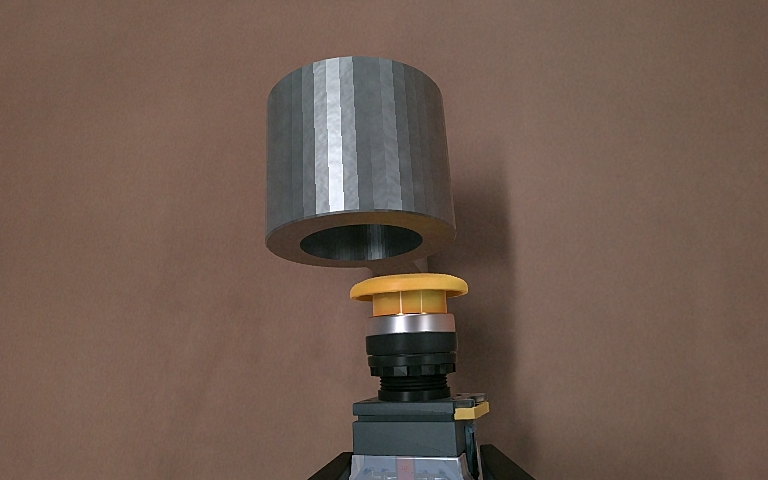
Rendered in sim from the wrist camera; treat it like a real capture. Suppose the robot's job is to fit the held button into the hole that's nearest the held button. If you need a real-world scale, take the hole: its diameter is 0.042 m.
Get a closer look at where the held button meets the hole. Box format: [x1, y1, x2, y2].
[220, 20, 680, 480]
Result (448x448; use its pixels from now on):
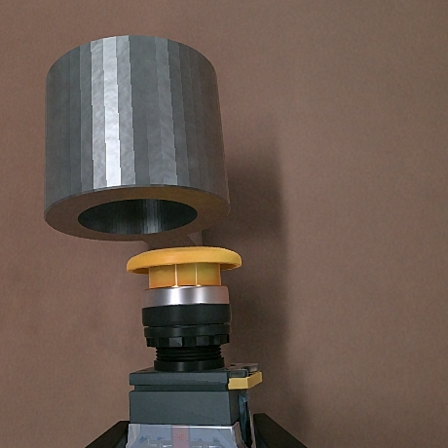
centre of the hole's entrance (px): (137,218)
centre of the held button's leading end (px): (183,250)
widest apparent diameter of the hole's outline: 120 px
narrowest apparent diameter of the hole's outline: 35 px
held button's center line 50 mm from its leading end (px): (191,404)
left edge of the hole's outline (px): (78,222)
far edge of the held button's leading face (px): (181,257)
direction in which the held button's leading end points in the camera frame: [-0.05, -0.98, 0.21]
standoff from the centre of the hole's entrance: 12.7 mm
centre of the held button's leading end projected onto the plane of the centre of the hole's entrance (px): (180,215)
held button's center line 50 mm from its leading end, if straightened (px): (194,405)
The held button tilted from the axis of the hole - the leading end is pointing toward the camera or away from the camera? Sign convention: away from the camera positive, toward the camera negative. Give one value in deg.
-5.2
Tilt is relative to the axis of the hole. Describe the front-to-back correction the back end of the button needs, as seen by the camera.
Leaning toward the camera
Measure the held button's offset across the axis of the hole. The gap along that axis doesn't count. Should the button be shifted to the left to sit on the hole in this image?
Yes
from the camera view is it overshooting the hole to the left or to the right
to the right
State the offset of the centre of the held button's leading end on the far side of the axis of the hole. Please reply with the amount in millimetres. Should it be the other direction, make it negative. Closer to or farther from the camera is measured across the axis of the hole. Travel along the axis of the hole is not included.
-0.4
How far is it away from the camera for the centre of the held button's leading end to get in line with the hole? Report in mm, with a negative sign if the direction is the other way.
0.4
